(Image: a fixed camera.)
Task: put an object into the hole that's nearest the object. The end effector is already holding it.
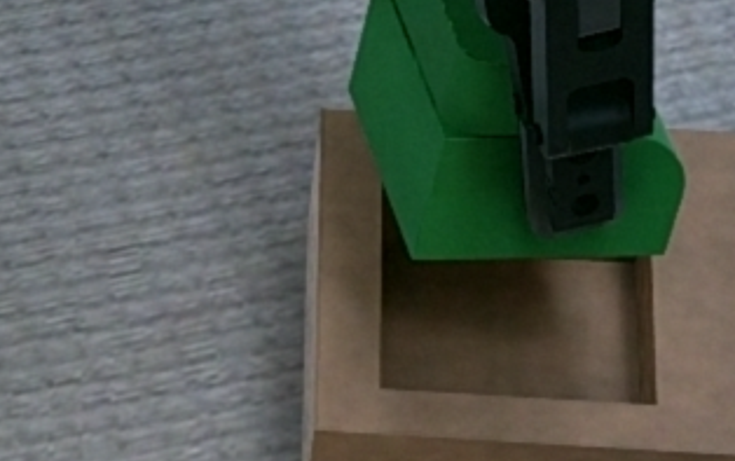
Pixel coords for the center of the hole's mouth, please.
(516, 289)

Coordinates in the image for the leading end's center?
(503, 170)

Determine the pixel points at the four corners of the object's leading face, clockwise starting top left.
(347, 87), (590, 85), (665, 255), (412, 260)

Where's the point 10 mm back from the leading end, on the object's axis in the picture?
(513, 138)

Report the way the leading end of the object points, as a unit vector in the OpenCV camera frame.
[-0.14, 0.73, 0.66]

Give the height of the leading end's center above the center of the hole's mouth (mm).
36.0 mm

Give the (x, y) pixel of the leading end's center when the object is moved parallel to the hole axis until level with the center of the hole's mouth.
(488, 265)

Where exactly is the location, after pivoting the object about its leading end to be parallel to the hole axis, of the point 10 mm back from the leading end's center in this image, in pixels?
(508, 143)

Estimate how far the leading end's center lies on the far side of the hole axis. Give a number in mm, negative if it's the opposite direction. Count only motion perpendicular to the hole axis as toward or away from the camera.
5.9

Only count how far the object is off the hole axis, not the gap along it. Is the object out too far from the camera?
Yes

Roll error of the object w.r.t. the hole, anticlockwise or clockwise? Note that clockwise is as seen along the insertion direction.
anticlockwise

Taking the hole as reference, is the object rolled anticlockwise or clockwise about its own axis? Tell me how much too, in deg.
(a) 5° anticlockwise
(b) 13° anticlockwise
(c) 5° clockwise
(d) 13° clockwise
b

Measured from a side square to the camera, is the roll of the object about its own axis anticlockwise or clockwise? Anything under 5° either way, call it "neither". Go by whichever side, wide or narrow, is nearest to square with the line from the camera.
anticlockwise

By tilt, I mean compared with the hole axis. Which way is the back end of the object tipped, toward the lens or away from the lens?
Away from the lens

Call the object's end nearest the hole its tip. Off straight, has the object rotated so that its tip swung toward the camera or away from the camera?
Toward the camera
